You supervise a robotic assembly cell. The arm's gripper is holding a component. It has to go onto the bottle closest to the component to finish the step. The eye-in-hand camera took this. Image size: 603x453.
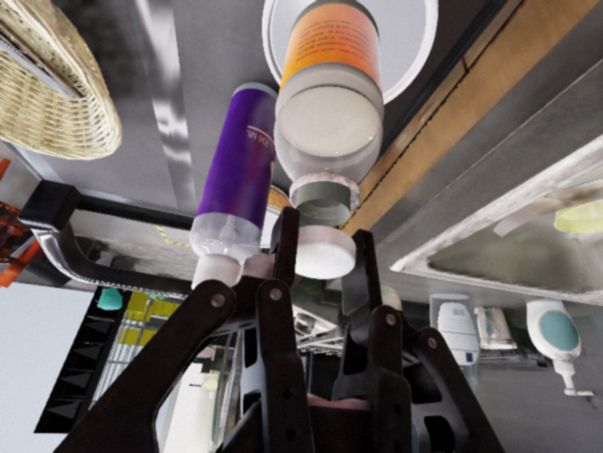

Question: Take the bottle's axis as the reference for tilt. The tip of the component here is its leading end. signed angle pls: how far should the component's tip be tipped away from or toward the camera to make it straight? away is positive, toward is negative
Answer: -8°
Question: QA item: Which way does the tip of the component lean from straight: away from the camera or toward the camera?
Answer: The tip leans 8° away from the camera.
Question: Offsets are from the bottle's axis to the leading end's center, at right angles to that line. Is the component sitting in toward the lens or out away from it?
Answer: out
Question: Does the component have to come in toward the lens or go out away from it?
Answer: in
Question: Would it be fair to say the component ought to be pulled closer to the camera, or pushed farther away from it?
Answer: pulled
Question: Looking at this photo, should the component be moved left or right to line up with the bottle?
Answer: It should be moved right.
